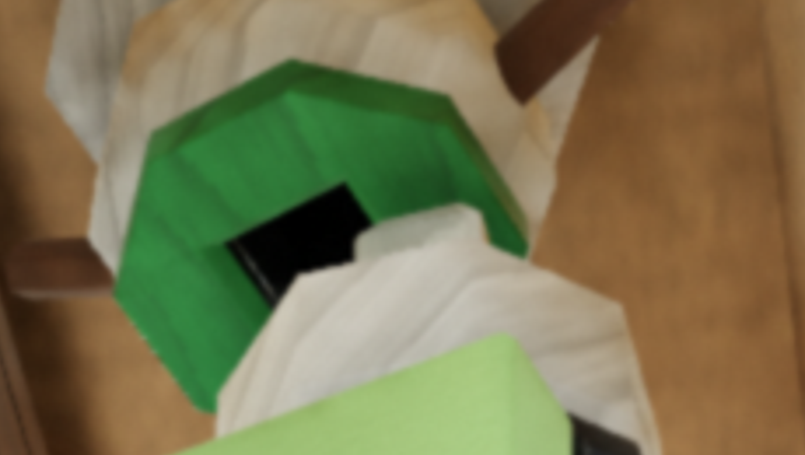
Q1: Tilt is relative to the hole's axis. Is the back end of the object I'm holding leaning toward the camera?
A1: No.
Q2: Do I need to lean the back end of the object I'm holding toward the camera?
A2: Yes.
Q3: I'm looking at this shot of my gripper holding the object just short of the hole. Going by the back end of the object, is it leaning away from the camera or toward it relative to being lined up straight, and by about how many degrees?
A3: Away from the camera, 4.5°
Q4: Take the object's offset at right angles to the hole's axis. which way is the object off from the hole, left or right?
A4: right
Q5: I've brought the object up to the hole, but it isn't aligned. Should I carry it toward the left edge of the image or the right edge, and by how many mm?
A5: The left edge, 7.2 mm
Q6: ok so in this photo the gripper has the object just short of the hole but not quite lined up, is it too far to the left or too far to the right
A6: too far to the right
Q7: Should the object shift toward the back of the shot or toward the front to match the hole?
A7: Toward the back
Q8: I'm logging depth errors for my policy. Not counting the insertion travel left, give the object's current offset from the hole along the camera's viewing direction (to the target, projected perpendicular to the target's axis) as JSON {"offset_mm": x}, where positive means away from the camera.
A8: {"offset_mm": -2.6}
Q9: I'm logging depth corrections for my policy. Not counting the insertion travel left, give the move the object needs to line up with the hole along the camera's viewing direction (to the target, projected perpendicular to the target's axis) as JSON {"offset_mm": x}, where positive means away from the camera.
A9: {"offset_mm": 2.6}
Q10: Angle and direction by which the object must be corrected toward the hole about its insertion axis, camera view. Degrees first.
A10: 14.2° counterclockwise
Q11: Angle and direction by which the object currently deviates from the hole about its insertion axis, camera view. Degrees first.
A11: 14.2° clockwise
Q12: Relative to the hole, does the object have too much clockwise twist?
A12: Yes.
